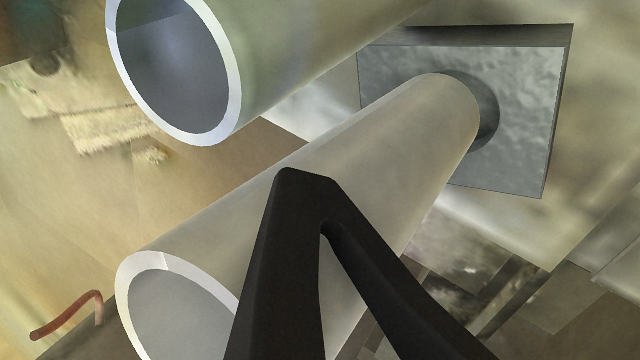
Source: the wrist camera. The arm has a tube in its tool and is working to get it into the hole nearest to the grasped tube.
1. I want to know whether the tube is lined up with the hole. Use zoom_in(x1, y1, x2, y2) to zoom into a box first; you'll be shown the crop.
zoom_in(260, 40, 540, 320)
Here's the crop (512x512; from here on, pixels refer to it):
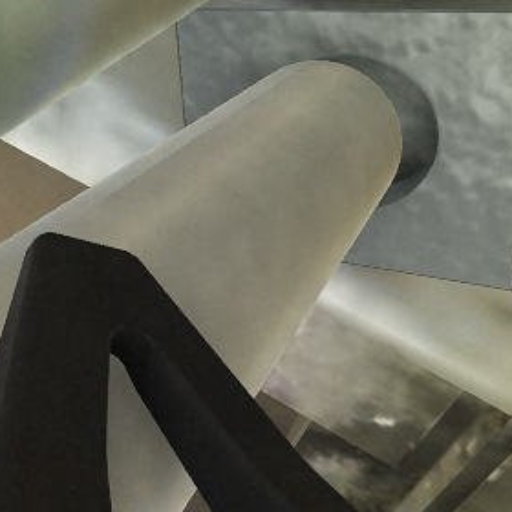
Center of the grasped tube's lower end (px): [315, 143]
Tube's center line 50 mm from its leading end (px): [253, 204]
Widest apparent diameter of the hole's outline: 171 px
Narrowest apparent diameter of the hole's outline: 154 px
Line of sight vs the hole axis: 27°
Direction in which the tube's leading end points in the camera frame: [0.49, -0.39, 0.78]
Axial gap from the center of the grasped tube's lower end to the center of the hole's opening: 6.6 mm
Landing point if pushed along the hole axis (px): [322, 134]
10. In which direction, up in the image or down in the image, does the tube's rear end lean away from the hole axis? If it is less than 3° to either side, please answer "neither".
Up
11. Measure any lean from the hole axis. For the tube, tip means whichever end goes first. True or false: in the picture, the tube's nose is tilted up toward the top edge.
False
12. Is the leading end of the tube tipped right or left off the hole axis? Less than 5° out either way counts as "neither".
neither
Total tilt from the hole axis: 8°
